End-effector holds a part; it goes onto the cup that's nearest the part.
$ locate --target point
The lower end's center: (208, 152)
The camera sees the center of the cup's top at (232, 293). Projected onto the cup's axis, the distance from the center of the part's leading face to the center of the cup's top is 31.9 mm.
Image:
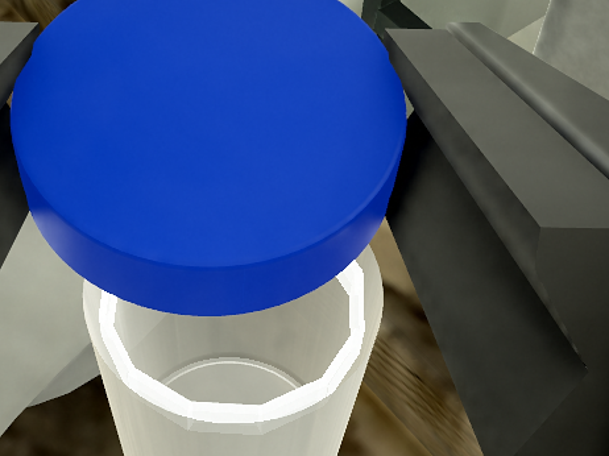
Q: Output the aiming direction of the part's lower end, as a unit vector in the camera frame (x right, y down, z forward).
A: [-0.01, 0.54, 0.84]
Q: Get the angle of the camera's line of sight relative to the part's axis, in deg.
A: 37 degrees
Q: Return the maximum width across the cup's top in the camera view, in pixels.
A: 266 px
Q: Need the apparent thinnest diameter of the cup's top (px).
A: 223 px
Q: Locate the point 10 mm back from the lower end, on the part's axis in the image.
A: (208, 99)
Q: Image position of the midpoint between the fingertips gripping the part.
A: (210, 102)
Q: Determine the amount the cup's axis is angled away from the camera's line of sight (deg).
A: 33 degrees
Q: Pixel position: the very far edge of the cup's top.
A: (232, 188)
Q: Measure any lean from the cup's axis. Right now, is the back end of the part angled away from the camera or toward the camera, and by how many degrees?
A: Toward the camera, 3 degrees
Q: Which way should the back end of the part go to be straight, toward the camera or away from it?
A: Away from the camera, by 3°.
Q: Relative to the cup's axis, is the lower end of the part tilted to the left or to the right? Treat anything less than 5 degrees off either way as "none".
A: none
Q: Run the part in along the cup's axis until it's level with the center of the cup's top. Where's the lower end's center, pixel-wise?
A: (209, 293)
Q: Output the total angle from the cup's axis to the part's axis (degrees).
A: 3 degrees
